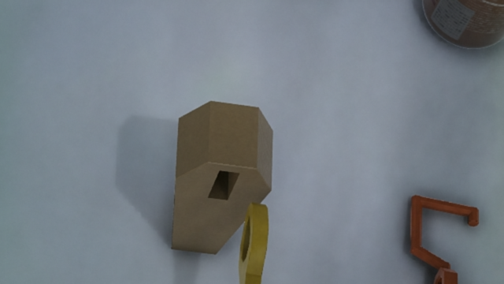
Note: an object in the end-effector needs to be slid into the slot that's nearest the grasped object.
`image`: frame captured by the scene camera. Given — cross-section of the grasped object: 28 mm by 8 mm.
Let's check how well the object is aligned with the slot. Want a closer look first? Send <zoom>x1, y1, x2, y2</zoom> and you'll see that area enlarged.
<zoom>160, 104, 340, 284</zoom>
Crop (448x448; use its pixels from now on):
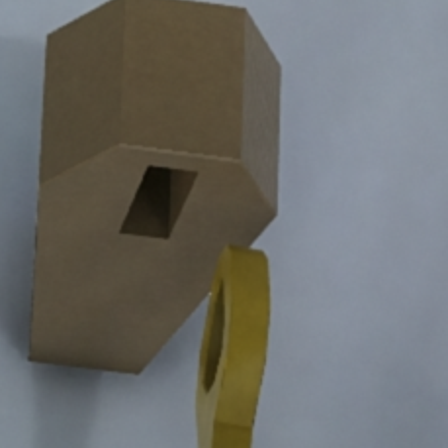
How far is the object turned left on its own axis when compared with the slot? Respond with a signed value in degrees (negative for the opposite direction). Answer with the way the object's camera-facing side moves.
-1
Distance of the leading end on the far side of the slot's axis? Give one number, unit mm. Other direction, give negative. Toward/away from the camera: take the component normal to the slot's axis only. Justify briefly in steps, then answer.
Leading end at (241, 253), slot at (158, 202)
Gap along the axis ≈ 9.8 mm
Pushed straight in, it lands at (243, 210)
Its miss has a component of 4.5 px to the far side
Scale that way ≈ 2.29 px/mm
Offset = 4.5 / 2.29 = 2.0 mm
So: 2.0
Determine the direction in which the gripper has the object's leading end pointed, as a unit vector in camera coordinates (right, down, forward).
[0.08, -0.88, 0.47]
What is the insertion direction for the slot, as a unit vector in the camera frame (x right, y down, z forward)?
[0.03, -0.87, 0.49]
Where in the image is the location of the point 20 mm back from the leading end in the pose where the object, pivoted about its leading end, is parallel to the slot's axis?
(239, 341)
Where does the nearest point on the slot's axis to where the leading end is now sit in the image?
(156, 245)
